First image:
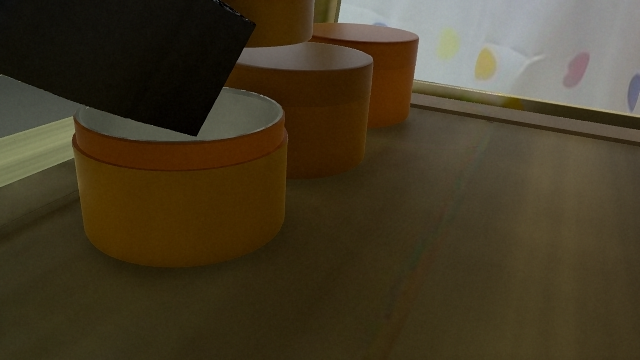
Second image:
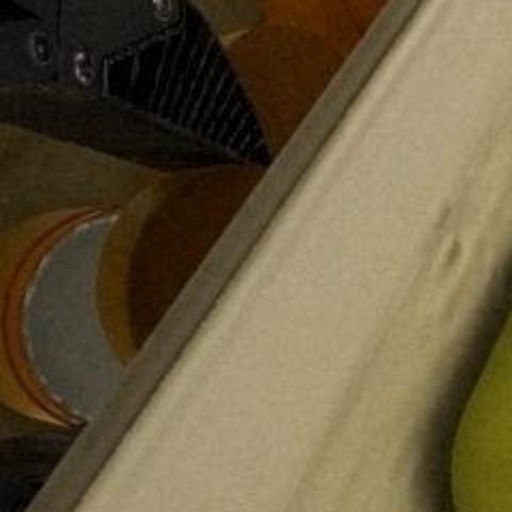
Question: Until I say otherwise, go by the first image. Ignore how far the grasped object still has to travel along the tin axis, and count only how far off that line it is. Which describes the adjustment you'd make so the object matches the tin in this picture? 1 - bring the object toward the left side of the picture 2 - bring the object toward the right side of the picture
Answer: 1
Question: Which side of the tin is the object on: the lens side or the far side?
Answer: the far side
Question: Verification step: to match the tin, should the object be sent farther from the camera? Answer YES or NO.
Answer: NO
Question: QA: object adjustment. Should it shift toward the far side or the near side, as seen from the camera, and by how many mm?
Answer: Near side, 7.5 mm
